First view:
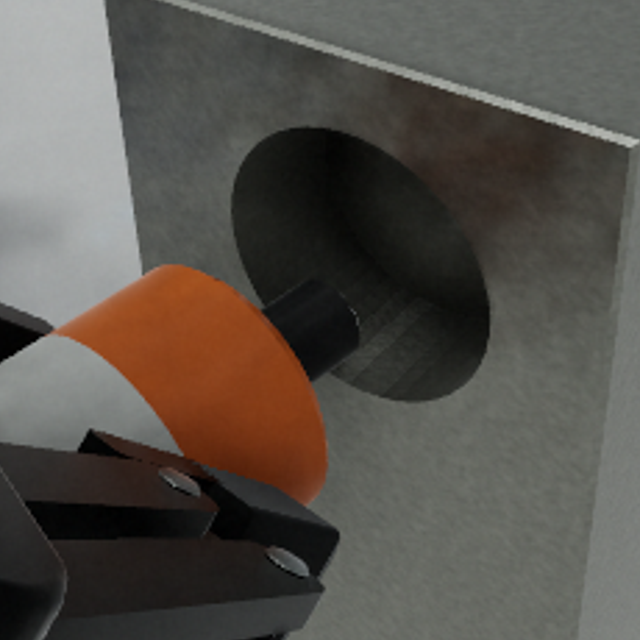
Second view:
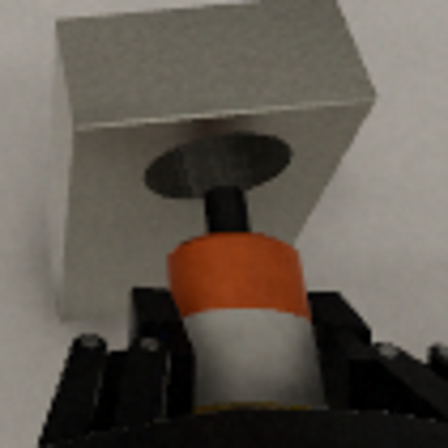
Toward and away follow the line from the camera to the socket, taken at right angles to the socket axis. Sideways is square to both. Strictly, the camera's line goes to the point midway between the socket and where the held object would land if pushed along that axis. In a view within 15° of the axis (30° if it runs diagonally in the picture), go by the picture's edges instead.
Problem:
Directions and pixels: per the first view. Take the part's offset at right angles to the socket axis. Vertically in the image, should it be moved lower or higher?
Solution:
Higher

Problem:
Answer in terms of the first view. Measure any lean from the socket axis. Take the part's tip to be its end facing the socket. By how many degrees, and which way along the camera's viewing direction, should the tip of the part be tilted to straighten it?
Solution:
6° away from the camera

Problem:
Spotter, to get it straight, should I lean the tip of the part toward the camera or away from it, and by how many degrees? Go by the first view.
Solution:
Away from the camera, 6°

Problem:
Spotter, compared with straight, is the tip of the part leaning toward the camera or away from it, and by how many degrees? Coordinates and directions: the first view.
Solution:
Toward the camera, 6°

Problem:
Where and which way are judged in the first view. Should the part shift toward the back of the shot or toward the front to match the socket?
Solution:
Toward the front

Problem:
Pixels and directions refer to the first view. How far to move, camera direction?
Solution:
1.7 mm toward the camera.

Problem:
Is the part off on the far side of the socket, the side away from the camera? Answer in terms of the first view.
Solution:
Yes

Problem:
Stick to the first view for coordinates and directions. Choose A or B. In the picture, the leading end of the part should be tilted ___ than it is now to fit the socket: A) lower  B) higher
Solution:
B
